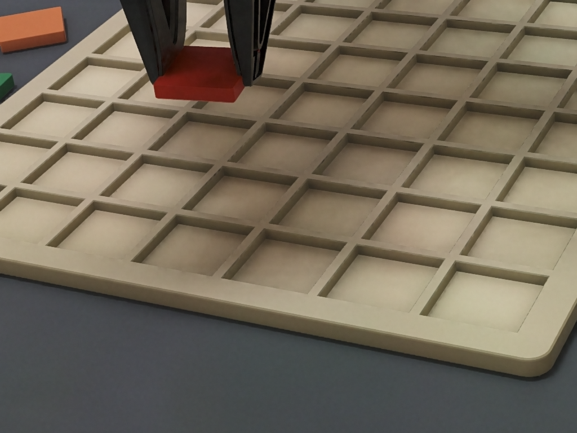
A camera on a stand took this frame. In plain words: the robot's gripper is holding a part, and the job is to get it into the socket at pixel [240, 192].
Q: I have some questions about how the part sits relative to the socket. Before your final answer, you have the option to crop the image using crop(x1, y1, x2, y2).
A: crop(70, 40, 330, 300)
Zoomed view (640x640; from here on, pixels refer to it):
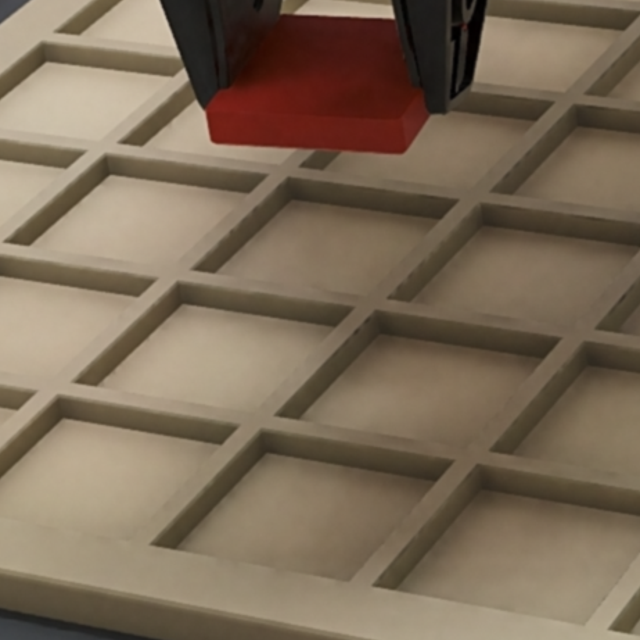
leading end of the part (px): (342, 100)
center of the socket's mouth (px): (419, 376)
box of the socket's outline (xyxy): [274, 310, 561, 447]
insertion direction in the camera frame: [0.11, 0.85, 0.52]
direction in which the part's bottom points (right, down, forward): [0.11, 0.83, 0.54]
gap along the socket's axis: 33.7 mm
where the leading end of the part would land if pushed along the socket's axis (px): (379, 339)
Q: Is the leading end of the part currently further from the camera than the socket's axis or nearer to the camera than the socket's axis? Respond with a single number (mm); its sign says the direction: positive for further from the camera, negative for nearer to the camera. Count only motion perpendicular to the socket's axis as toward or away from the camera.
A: 10.6
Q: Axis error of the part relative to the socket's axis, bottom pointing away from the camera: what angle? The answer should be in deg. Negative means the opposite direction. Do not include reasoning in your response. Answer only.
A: 1
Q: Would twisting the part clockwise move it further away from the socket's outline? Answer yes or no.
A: No
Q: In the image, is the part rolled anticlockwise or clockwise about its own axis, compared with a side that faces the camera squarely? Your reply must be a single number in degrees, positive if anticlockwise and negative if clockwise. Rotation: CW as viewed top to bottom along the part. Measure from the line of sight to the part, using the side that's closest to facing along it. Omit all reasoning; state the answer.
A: -25
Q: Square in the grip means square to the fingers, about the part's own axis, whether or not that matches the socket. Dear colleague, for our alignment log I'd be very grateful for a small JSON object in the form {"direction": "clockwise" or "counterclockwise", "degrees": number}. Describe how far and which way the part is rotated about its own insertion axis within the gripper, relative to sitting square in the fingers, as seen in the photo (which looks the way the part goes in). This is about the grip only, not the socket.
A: {"direction": "clockwise", "degrees": 7}
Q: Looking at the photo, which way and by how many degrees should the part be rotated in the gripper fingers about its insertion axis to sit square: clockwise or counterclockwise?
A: counterclockwise, 7°
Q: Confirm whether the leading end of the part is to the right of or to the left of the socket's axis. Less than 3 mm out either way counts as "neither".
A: left
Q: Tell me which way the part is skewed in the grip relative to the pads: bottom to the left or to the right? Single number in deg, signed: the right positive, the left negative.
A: 0
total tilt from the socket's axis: 2°
